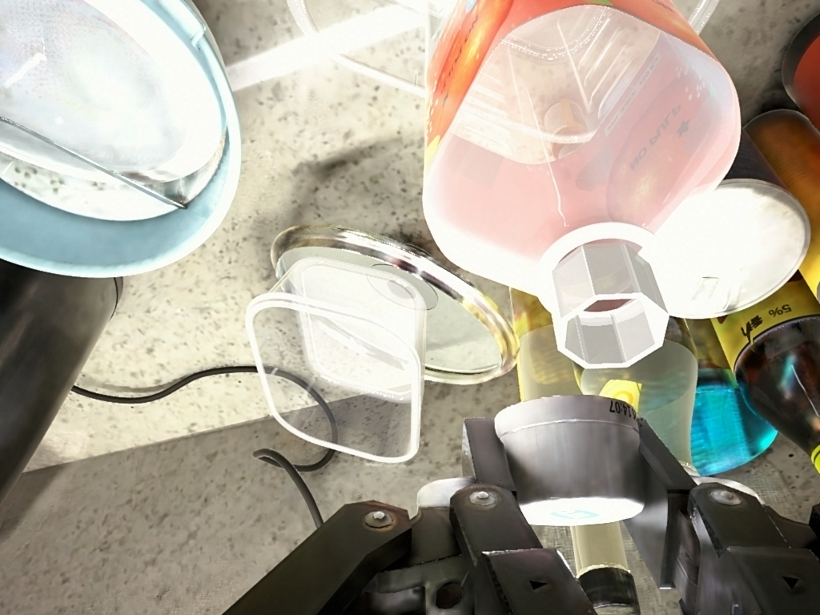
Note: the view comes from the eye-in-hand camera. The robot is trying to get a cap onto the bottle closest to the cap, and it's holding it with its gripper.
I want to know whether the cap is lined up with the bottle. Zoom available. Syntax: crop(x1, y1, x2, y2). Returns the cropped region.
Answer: crop(360, 230, 680, 550)
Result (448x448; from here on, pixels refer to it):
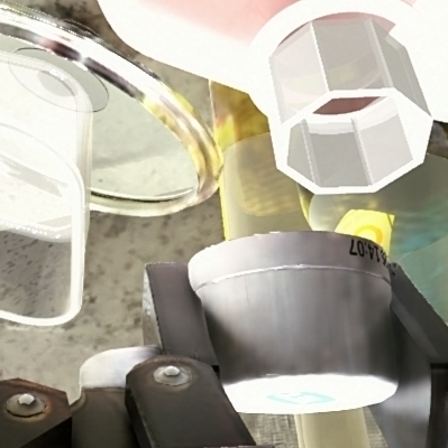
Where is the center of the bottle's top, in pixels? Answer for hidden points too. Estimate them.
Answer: [352, 144]
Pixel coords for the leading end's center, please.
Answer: [285, 260]
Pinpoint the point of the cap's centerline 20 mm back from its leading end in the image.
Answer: [299, 386]
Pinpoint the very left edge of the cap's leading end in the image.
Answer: [189, 269]
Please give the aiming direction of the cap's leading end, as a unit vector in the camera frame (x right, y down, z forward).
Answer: [-0.01, -0.90, 0.43]
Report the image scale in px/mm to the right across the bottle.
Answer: 6.3
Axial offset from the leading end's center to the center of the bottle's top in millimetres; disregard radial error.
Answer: 14 mm
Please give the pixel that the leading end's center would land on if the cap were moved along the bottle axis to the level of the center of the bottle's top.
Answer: [274, 197]
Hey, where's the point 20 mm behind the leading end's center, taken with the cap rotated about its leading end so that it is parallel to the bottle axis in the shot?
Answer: [304, 367]
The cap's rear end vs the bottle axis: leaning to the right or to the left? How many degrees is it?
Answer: Left, 5 degrees
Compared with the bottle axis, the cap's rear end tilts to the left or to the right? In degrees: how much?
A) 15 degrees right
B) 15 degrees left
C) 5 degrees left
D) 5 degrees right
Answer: C
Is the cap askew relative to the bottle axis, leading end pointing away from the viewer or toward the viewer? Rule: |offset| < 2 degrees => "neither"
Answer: Toward
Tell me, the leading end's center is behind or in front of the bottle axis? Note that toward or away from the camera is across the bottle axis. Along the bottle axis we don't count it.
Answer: Behind
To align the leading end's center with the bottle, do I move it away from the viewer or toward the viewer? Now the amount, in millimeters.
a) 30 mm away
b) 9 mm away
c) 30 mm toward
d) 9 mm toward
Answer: d
